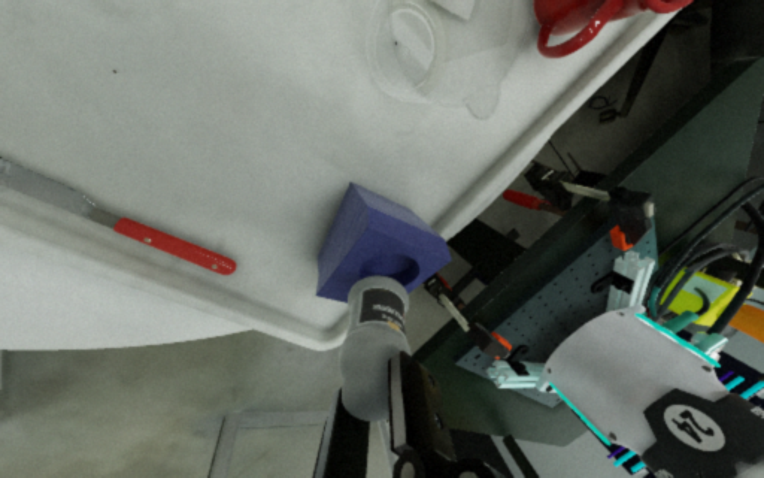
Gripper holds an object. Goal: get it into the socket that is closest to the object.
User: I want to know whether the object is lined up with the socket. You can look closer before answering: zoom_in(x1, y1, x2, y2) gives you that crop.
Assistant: zoom_in(270, 238, 510, 478)
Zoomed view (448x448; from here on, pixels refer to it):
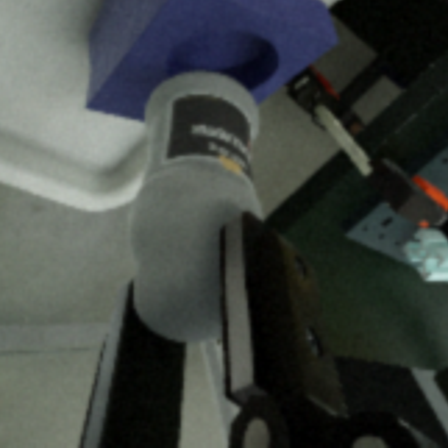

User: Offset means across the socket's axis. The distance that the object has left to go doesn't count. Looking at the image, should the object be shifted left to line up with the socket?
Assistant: No

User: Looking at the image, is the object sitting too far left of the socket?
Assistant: Yes

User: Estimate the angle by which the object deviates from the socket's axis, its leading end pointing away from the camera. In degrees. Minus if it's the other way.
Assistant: 23

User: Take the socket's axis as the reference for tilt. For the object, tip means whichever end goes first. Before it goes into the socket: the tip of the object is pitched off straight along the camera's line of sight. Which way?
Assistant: Away from the lens

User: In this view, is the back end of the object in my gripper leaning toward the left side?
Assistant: Yes

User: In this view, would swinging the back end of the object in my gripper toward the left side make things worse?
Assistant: Yes

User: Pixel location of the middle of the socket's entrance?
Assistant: (222, 66)

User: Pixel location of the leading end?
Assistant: (202, 117)

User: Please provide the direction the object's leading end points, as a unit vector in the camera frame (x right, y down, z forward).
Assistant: [0.02, -0.41, 0.91]

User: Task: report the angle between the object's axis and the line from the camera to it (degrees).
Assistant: 39°

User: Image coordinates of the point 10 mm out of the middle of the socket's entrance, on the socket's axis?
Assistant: (224, 86)

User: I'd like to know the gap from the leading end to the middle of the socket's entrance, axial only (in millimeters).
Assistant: 24.3 mm

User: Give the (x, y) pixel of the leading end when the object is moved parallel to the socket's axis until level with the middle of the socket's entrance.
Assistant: (199, 65)

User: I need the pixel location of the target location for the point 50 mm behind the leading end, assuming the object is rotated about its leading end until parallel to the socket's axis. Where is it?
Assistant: (208, 266)
